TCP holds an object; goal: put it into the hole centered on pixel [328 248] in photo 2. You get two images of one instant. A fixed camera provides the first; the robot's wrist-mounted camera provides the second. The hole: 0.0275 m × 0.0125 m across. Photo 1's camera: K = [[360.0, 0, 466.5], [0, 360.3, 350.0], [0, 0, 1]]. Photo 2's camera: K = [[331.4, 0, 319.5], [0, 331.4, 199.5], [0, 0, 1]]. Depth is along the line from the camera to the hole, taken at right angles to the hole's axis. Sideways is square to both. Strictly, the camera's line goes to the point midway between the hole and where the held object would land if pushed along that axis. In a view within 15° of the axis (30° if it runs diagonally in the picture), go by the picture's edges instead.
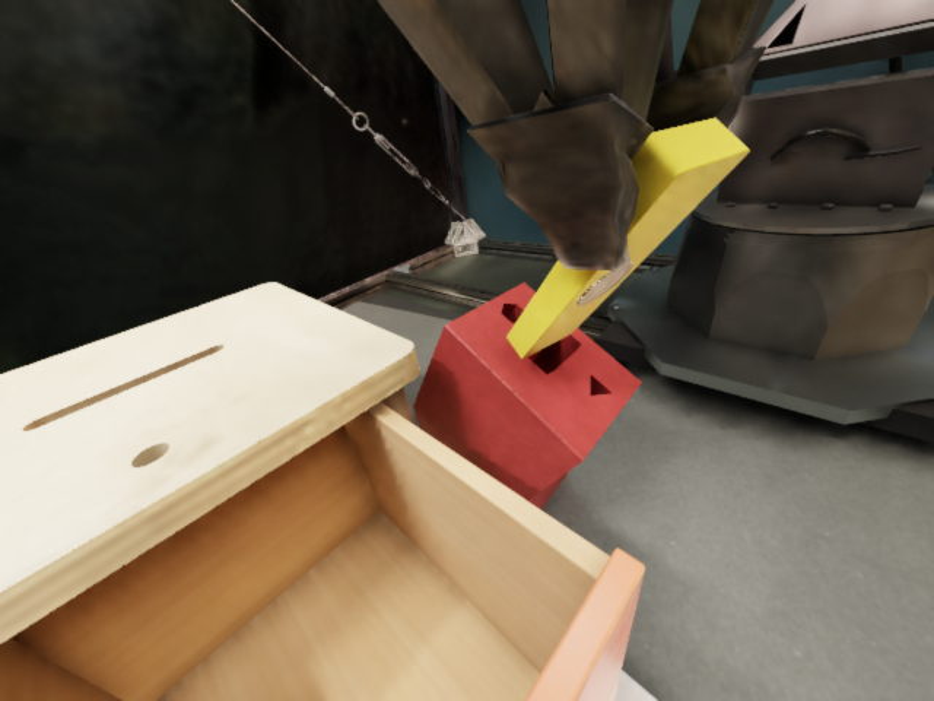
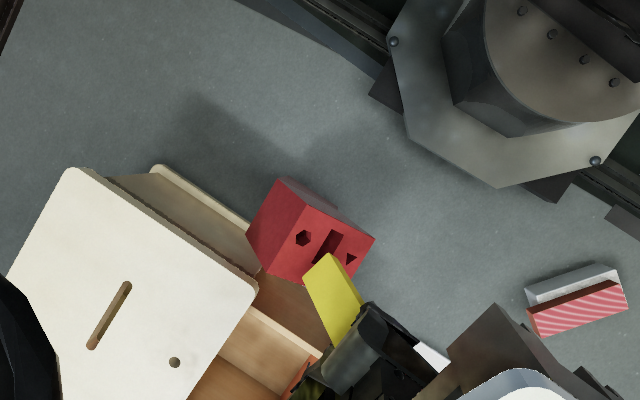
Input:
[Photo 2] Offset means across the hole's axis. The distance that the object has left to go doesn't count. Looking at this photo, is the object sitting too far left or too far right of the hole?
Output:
It's sitting too far left.

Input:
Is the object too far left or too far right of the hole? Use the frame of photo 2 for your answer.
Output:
left

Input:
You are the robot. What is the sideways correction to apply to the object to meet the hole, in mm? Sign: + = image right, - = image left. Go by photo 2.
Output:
+13 mm

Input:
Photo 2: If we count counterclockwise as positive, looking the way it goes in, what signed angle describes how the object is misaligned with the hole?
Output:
-10°

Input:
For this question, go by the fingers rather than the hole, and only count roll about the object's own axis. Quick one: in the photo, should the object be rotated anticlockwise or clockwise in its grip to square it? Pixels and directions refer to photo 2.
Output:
It should be rotated anticlockwise in its grip.

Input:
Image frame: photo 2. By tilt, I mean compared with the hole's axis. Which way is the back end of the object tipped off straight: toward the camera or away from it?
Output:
The back end is tipped away from the camera.

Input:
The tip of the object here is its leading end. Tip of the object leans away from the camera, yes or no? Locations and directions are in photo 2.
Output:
No

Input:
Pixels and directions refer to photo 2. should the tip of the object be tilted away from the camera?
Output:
yes

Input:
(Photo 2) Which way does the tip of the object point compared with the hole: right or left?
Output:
Right

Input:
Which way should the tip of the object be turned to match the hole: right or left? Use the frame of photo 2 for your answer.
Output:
Left

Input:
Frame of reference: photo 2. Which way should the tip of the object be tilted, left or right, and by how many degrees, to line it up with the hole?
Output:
Left, 9 degrees
